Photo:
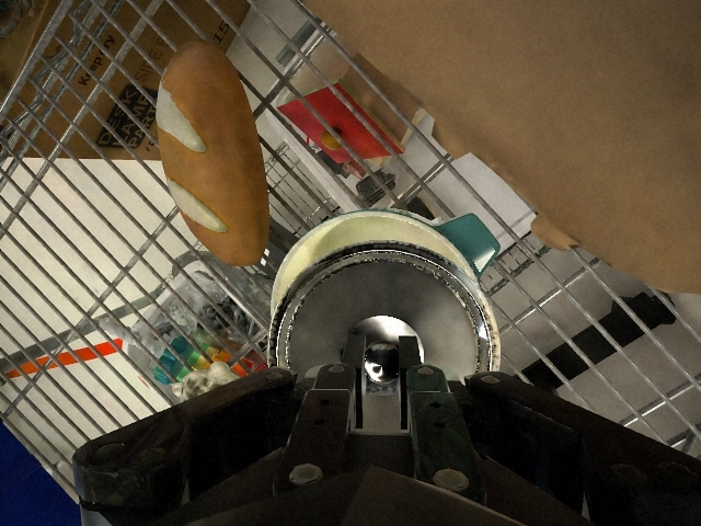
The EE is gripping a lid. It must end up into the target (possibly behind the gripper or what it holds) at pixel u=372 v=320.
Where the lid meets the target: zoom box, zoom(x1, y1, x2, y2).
zoom(220, 30, 630, 440)
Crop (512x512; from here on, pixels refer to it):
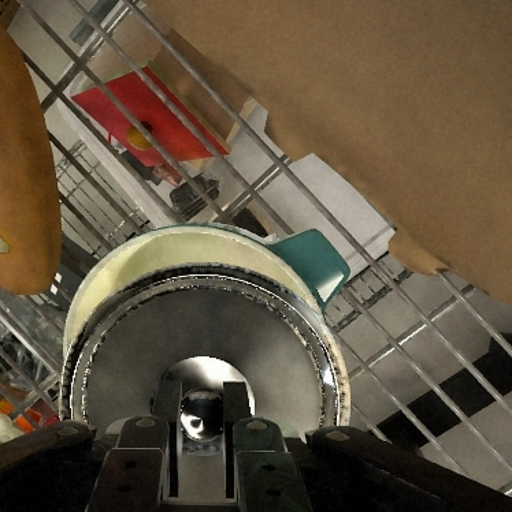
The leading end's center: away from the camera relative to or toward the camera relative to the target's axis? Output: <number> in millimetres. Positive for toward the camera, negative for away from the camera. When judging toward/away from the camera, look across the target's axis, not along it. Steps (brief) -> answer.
Leading end at (201, 402), target at (190, 362)
Gap along the axis ≈ 57.7 mm
Pushed straight in, it lands at (219, 349)
Its miss has a component of 22.8 px toward the camera
Scale that way ≈ 2.04 px/mm
Offset = 22.8 / 2.04 = 11.2 mm
So: +11.2
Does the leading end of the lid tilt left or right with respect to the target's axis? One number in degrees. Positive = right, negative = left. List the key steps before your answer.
Leading end at (201, 402)
10 mm back along its center line: (202, 414)
If it were straight, that would be at (197, 415)
The difference has a component of 3.8 px right
At about 3.07 px/mm, that's 3.8 / 3.07 = 1.2 mm
Its tail end leans asin(1.2 / 10) = 7° that way, so its leading end points left
So: -7
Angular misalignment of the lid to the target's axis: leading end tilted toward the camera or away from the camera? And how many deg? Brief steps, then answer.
Leading end at (201, 402)
10 mm back along its center line: (202, 414)
If it were straight, that would be at (197, 415)
The difference has a component of 2.9 px toward the camera
At about 2.75 px/mm, that's 2.9 / 2.75 = 1.1 mm
Its tail end leans asin(1.1 / 10) = 6° that way, so its leading end points away from the camera
So: 6° away
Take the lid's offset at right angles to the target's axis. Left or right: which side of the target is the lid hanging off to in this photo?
right
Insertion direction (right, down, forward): [0.21, -0.22, 0.95]
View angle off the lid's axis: 22°
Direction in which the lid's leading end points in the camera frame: [0.06, -0.16, 0.98]
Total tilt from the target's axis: 9°
